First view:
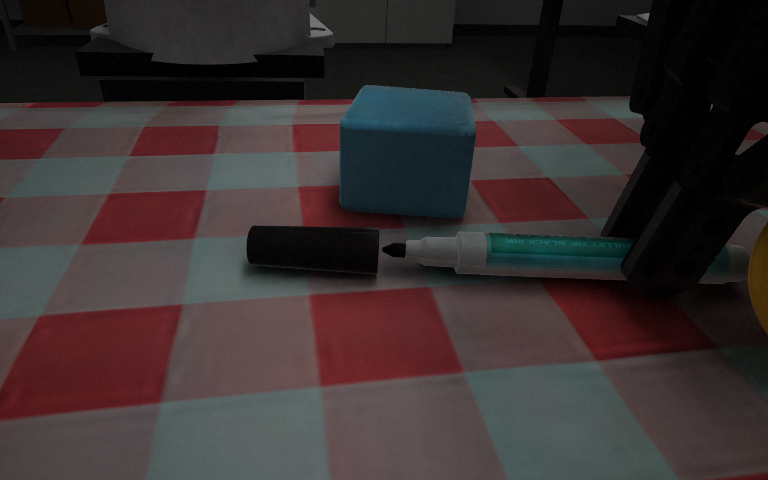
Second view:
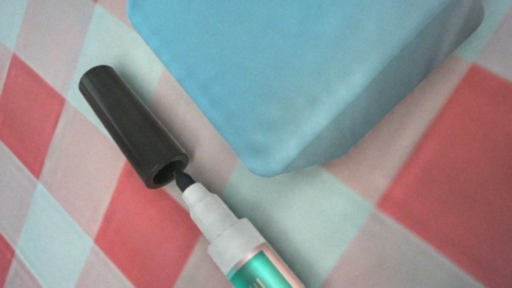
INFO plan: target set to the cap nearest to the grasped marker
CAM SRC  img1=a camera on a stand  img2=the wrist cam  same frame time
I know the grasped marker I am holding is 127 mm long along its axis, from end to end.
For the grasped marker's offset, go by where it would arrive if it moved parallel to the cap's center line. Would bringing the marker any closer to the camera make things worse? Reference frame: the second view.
Yes

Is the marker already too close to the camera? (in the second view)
Yes

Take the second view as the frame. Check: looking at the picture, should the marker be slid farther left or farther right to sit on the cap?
Farther left
